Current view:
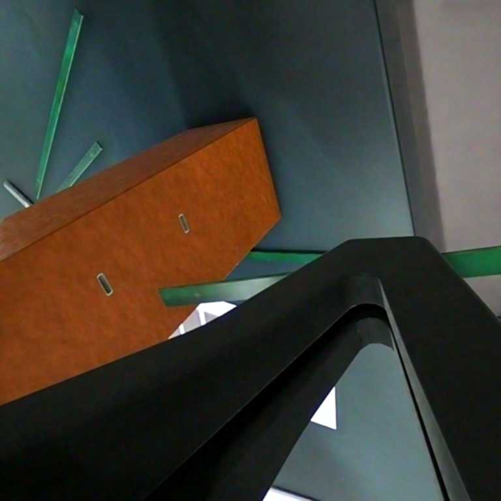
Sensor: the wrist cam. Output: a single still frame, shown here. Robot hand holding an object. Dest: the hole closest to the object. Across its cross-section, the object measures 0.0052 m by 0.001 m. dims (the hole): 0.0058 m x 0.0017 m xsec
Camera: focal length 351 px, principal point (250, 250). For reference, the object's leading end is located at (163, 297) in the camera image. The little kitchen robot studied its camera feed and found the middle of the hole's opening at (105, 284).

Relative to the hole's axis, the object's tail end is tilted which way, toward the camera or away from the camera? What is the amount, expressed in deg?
Away, 7°

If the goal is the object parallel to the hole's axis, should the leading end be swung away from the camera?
Yes

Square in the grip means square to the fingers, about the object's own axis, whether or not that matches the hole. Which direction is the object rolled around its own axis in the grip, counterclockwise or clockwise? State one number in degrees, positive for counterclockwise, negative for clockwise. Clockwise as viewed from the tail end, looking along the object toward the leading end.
-1

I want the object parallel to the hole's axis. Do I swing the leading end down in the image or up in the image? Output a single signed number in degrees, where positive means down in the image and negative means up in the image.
-13
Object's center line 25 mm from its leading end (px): (263, 286)
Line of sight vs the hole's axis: 34°
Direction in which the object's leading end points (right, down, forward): [-0.90, 0.14, 0.40]

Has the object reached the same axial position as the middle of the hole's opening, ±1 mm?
No
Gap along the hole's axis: 22.6 mm
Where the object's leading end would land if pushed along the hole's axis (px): (104, 286)
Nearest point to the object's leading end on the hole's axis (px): (163, 295)
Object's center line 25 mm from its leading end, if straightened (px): (253, 314)
